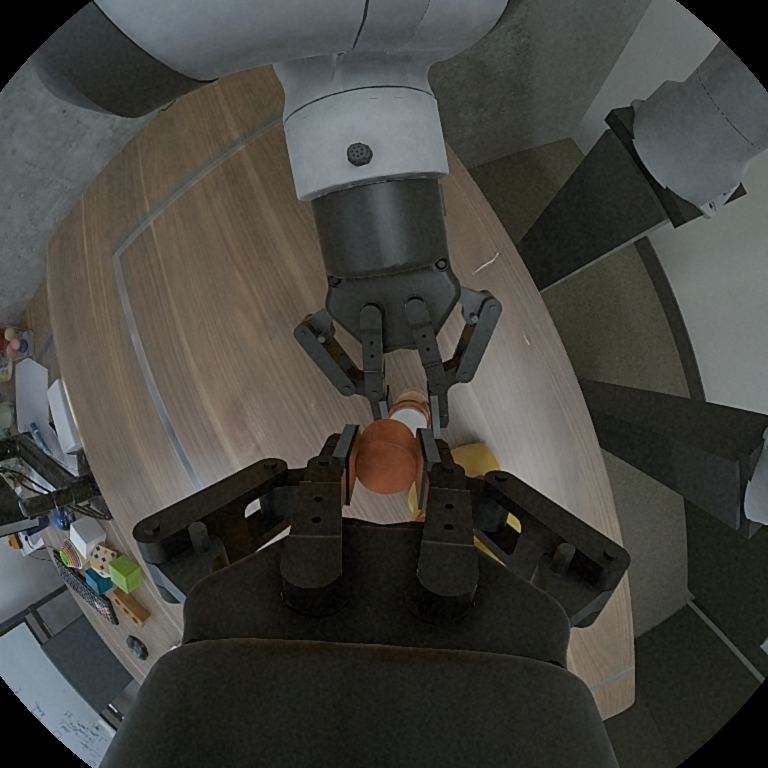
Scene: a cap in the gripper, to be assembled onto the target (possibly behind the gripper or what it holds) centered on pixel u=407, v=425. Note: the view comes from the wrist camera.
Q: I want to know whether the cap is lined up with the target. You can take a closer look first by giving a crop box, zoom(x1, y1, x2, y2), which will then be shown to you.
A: zoom(340, 380, 440, 480)
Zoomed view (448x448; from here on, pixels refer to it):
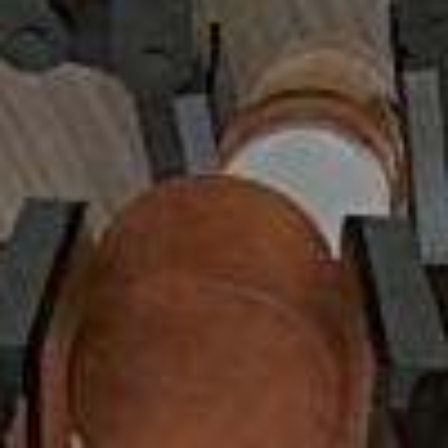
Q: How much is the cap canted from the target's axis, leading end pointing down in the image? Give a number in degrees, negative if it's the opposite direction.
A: -10
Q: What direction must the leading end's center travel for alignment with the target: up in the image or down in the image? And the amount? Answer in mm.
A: up, 1.5 mm
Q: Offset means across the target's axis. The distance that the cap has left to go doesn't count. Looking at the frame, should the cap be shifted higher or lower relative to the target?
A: Higher
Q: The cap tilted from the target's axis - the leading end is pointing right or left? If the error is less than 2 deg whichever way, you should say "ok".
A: left
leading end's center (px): [212, 289]
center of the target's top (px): [302, 206]
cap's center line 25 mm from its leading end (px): [207, 403]
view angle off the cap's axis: 25 deg
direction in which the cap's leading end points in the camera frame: [0.03, -0.26, 0.97]
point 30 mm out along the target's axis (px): [285, 261]
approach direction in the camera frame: [0.13, -0.09, 0.99]
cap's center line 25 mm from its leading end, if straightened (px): [179, 360]
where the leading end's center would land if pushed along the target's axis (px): [247, 215]
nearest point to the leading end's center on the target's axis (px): [280, 278]
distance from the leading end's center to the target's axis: 7.5 mm
